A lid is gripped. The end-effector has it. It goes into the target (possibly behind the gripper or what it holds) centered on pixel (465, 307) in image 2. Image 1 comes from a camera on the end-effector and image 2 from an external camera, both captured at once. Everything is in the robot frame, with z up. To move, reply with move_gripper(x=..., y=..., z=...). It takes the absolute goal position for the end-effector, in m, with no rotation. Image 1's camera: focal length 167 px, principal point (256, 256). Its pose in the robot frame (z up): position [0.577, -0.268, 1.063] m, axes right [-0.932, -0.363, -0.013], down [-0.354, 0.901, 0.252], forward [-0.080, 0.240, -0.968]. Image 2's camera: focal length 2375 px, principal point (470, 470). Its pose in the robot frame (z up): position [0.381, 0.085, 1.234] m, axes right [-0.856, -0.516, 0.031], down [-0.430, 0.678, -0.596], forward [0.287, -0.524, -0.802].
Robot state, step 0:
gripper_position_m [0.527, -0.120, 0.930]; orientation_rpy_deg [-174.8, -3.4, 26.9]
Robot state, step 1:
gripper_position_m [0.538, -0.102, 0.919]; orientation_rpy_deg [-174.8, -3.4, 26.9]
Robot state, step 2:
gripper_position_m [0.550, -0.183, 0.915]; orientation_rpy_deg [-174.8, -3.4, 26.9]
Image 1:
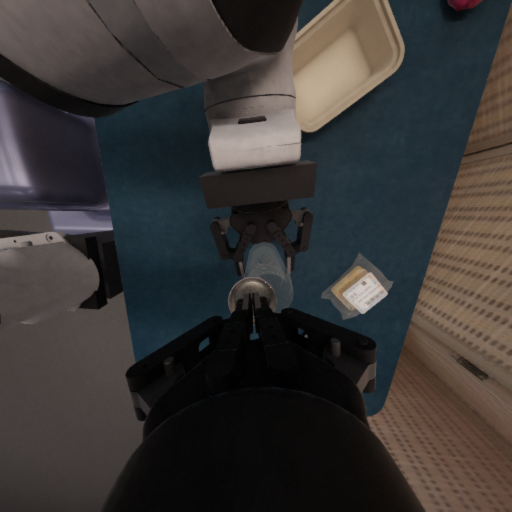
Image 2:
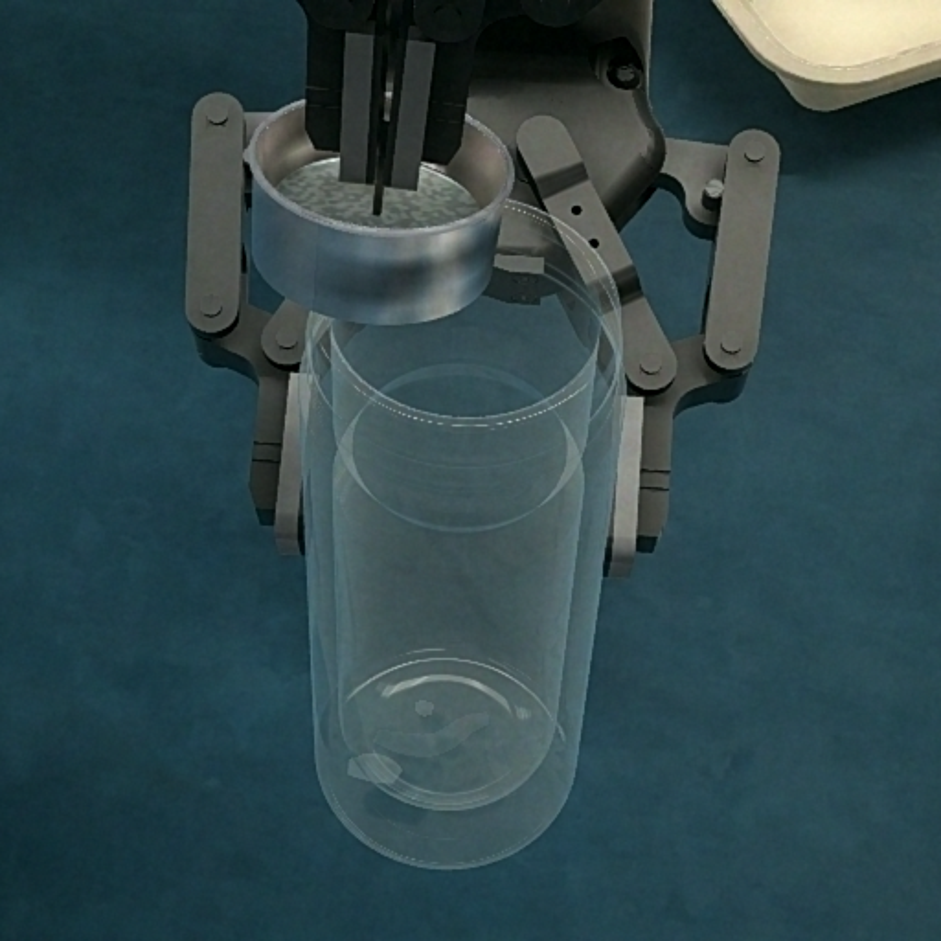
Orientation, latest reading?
[-174.8, -3.4, 26.9]

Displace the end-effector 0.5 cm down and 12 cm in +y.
move_gripper(x=0.550, y=-0.063, z=0.910)

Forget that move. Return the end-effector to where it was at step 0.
move_gripper(x=0.527, y=-0.120, z=0.930)
